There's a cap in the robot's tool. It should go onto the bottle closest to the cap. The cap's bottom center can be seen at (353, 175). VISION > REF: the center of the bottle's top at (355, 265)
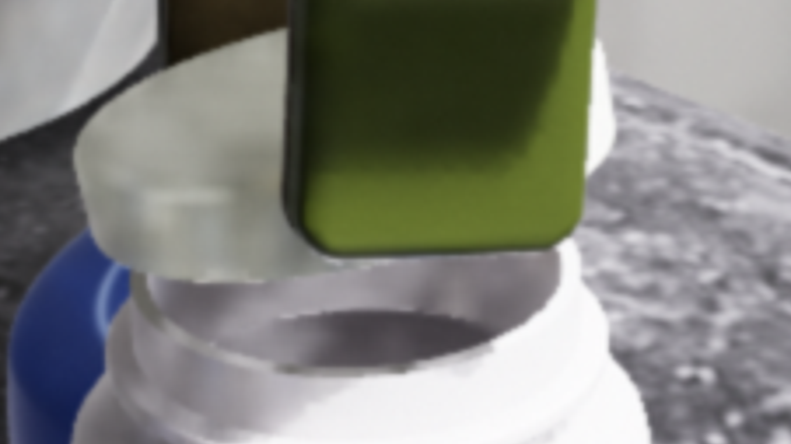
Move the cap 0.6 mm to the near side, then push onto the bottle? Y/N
No. Tilt the cap's tail end 10 degrees right and 6 degrees to the near side, pivoting on its bottom. Then make that move, and guide it straight on.
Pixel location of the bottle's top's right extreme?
(582, 259)
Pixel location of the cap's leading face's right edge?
(614, 125)
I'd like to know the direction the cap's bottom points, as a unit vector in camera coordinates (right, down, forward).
[0.19, 0.96, 0.20]
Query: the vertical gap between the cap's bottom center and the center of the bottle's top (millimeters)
7.9
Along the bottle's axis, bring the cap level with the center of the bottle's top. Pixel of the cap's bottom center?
(355, 262)
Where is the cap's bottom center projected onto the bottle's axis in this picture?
(353, 178)
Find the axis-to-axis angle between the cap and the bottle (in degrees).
11
